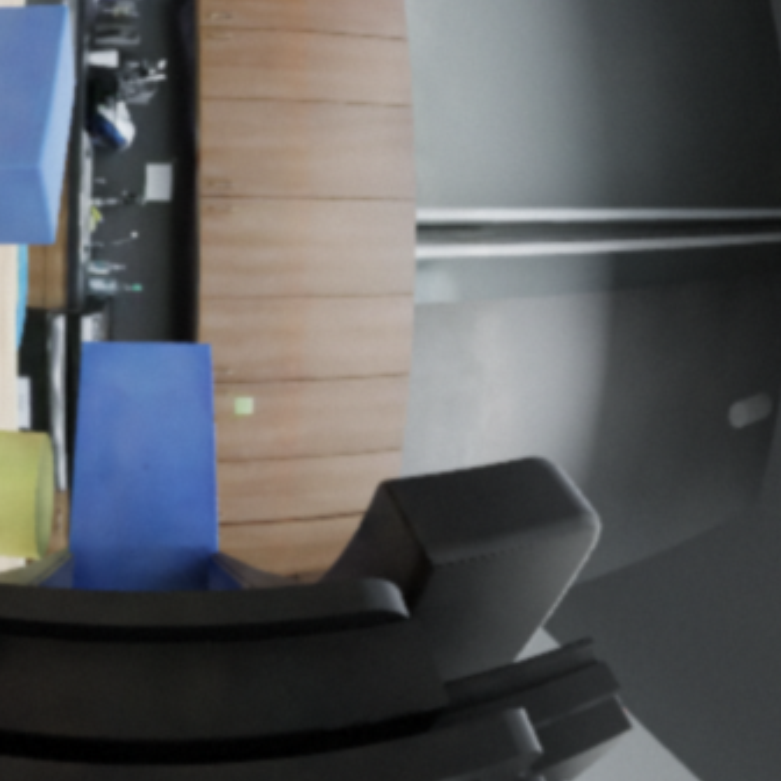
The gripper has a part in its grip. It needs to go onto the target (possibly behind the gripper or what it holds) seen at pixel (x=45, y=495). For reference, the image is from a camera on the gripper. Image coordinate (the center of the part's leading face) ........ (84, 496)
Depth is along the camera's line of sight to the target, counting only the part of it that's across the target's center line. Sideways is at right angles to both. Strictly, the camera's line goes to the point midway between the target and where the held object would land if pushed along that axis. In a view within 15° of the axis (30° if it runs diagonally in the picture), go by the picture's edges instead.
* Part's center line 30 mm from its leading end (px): (181, 498)
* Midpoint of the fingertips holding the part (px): (137, 561)
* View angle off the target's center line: 82°
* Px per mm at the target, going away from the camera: 0.5
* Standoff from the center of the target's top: 10.1 mm
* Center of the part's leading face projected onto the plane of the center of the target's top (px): (52, 495)
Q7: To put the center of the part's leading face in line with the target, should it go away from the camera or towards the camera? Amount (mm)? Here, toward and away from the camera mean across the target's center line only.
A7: Can't tell exactly from this view: probably between 18.0 mm towards and 1.0 mm away. I'd look again from closer, or from another side.
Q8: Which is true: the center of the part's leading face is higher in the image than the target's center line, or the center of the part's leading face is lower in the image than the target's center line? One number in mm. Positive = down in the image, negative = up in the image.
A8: -0.3
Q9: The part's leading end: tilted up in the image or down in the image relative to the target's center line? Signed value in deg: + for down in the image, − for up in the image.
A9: -1
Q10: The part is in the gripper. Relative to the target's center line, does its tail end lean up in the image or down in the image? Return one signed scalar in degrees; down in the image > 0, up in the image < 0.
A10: 1
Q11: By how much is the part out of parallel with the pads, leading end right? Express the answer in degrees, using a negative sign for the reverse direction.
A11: -90
